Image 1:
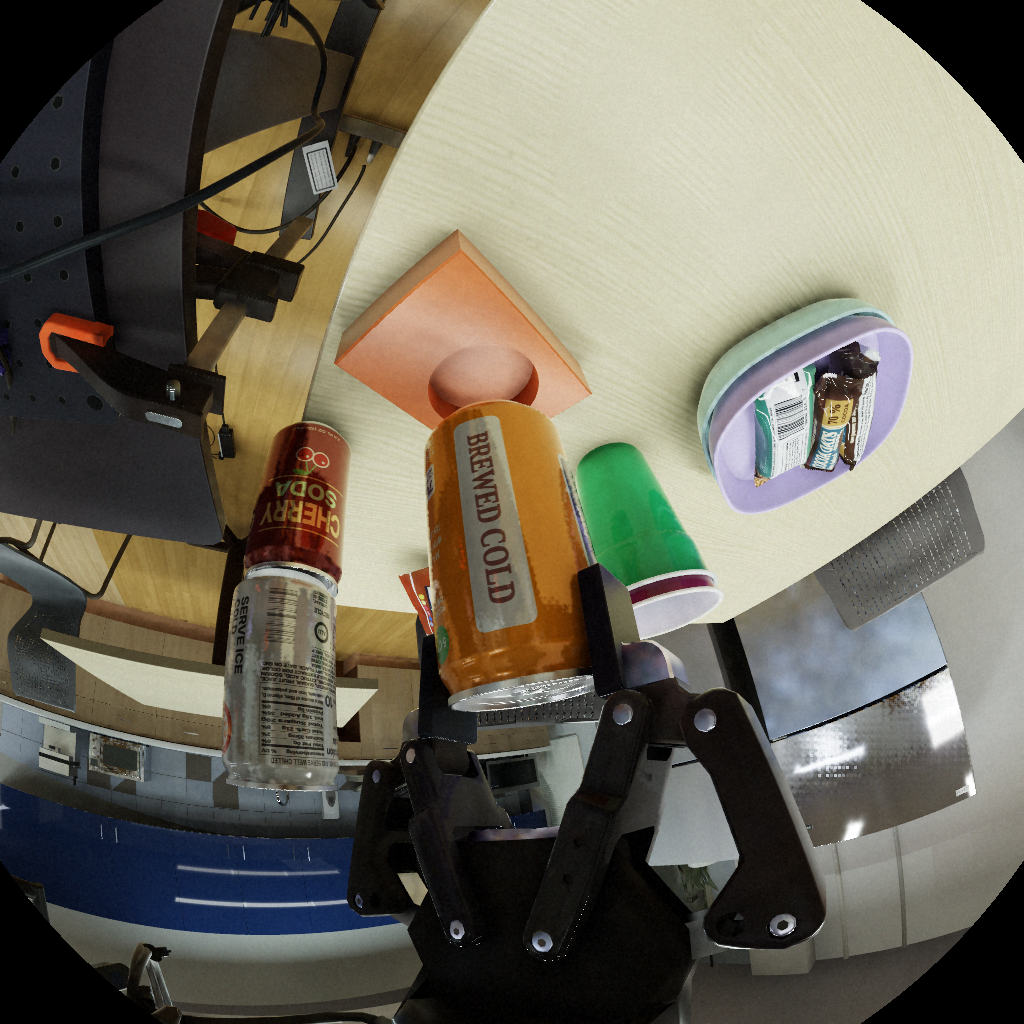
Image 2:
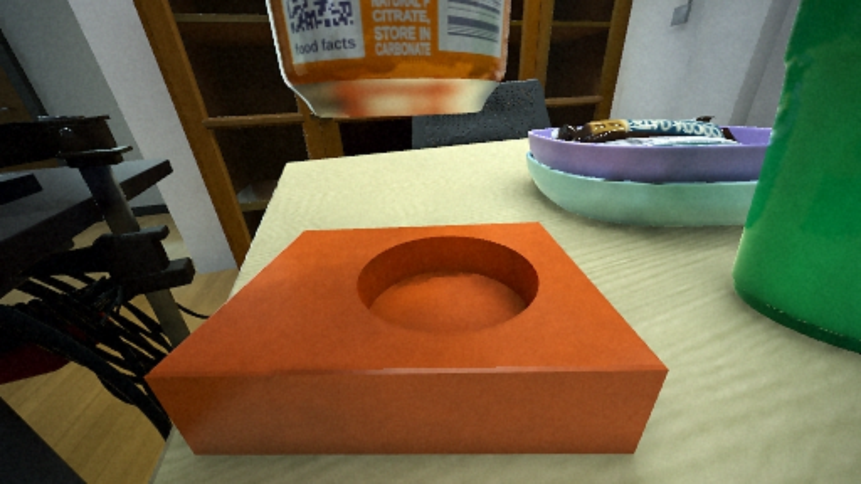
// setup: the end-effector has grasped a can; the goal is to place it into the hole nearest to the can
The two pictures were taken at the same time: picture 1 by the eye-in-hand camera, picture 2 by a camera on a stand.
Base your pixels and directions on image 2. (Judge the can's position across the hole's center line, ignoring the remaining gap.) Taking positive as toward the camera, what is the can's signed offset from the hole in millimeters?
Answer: -7 mm

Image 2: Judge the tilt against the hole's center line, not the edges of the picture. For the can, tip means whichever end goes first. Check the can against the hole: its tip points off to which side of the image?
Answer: Left

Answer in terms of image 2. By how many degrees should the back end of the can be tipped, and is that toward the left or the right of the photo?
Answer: 2°, toward the left.

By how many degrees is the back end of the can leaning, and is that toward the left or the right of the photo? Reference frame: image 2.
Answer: 2°, toward the right.

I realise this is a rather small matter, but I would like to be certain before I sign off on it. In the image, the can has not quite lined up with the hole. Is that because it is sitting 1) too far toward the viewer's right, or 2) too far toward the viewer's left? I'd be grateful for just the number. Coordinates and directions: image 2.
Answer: 2
